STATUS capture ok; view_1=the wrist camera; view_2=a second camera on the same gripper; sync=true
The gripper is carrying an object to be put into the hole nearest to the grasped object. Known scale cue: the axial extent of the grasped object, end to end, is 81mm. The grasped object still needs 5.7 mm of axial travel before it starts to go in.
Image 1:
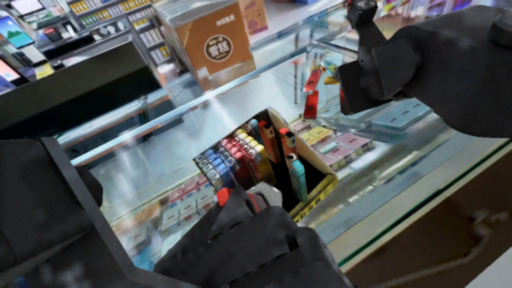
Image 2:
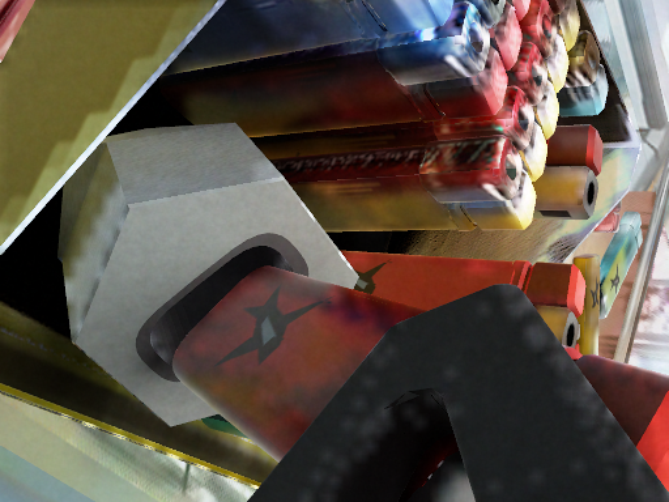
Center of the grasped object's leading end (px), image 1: (262, 206)
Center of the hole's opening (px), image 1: (262, 205)
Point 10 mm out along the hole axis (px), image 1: (262, 207)
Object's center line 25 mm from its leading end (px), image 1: (253, 205)
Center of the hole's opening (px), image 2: (224, 309)
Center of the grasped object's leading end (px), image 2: (231, 326)
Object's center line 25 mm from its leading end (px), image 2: (299, 361)
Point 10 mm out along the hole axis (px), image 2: (238, 339)
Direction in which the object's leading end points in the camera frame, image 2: [-0.48, -0.10, 0.87]
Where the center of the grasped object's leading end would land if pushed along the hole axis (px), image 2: (223, 309)
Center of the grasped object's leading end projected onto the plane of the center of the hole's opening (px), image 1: (262, 205)
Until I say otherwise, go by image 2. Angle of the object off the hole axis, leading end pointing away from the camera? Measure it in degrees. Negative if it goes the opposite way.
13.7
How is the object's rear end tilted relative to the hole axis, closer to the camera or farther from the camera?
Closer
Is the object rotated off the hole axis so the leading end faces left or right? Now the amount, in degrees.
14.0 degrees left
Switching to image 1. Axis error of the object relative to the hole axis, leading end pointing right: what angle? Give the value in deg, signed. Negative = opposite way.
16.7
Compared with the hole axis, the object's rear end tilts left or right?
Left
